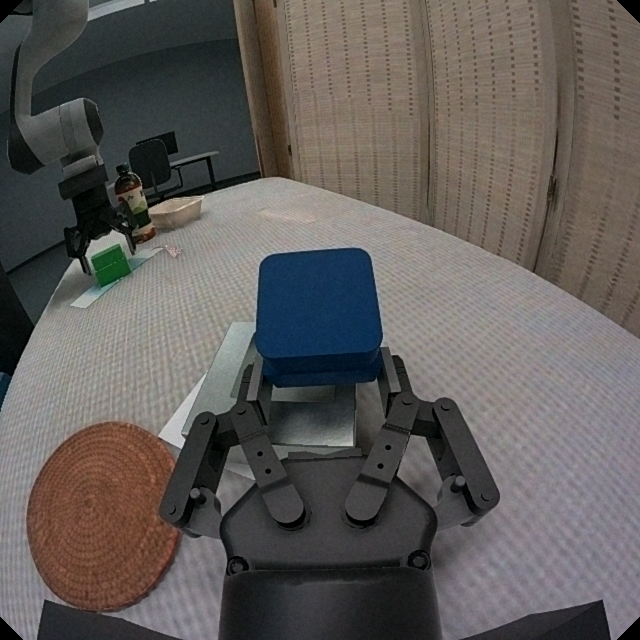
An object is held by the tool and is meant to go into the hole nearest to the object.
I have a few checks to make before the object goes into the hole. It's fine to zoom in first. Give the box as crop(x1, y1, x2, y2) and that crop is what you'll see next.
crop(150, 130, 500, 480)
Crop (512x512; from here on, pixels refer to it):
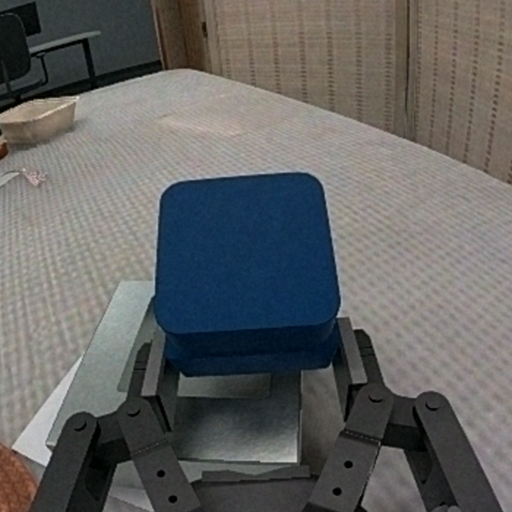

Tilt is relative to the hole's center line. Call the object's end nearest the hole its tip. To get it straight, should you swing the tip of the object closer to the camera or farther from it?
closer

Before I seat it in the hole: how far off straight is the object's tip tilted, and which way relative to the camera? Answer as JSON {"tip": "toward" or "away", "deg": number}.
{"tip": "away", "deg": 28}

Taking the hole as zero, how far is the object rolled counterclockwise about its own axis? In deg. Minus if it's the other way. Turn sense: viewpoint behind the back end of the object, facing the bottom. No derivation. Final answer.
+6

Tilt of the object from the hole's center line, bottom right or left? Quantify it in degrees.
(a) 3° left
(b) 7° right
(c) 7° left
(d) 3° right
d
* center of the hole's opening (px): (201, 339)
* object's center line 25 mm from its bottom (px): (248, 281)
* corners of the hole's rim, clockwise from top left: (152, 294), (276, 293), (268, 398), (115, 392)
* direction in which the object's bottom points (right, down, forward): [0.06, 0.42, 0.91]
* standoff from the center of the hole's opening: 18.3 mm
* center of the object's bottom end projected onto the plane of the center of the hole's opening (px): (255, 333)
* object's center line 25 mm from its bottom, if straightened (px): (246, 258)
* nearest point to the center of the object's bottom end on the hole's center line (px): (195, 310)
